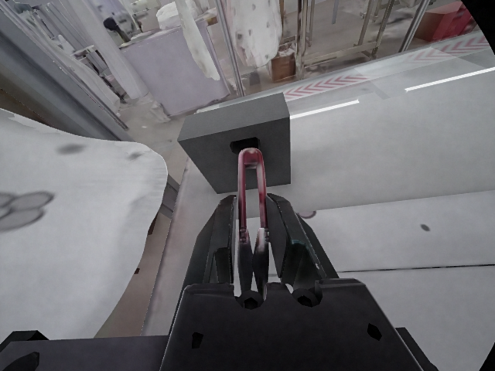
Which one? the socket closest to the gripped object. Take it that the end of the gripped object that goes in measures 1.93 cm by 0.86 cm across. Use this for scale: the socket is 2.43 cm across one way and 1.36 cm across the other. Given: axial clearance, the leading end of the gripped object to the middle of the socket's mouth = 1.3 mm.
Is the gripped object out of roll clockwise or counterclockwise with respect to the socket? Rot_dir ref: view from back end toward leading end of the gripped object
clockwise
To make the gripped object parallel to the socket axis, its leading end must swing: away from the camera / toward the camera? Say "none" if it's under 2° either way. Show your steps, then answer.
Leading end at (250, 149)
50 mm back along its center line: (252, 209)
If it were straight, that would be at (252, 204)
The difference has a component of 7.0 px away from the camera
At about 0.71 px/mm, that's 7.0 / 0.71 = 9.9 mm
Its back end leans asin(9.9 / 50) = 11° that way, so its leading end points toward the camera
Answer: away
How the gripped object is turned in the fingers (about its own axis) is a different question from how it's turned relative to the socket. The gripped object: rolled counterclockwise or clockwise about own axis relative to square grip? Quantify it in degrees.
1° counterclockwise
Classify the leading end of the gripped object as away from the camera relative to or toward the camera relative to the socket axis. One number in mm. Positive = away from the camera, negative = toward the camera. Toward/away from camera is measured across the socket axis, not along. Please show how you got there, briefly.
Leading end at (250, 149), socket at (245, 146)
Gap along the axis ≈ 1.3 mm
Pushed straight in, it lands at (250, 148)
Its miss has a component of 2.5 px away from the camera
Scale that way ≈ 0.97 px/mm
Offset = 2.5 / 0.97 = 2.6 mm
Answer: 2.6
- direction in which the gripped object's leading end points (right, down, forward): [-0.02, -0.91, 0.41]
